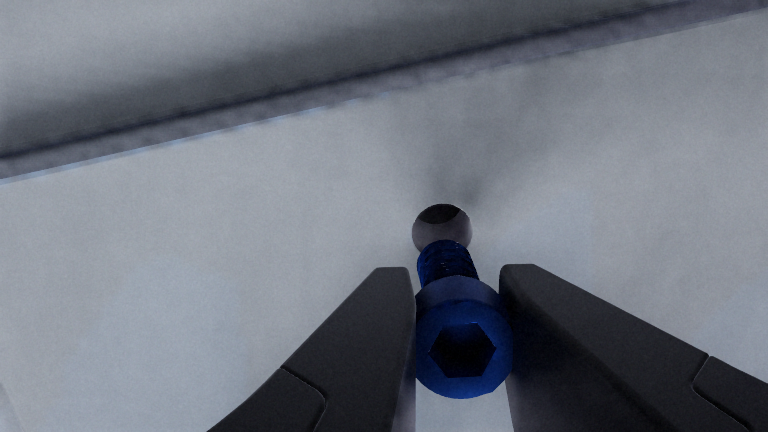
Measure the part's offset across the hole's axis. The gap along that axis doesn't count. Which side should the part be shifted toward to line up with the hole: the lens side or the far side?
the lens side
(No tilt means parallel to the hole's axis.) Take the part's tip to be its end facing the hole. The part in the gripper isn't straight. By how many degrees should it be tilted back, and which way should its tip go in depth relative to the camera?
5°, tip toward the camera
